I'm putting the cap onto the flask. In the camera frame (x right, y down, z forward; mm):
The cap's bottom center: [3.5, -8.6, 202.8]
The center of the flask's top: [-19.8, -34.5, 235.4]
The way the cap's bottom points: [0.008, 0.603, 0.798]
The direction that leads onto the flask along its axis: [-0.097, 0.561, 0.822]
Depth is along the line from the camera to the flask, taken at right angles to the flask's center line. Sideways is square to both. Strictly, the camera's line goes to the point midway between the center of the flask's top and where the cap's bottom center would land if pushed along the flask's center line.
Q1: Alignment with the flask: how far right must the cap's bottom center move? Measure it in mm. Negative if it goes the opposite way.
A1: -24
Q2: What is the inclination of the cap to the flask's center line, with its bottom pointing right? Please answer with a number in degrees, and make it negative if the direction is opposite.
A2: 6.2
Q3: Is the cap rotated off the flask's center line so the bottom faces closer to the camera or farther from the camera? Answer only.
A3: closer
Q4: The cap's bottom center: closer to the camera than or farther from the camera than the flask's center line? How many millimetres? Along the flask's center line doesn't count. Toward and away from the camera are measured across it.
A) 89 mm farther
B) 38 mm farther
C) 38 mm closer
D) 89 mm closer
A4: C
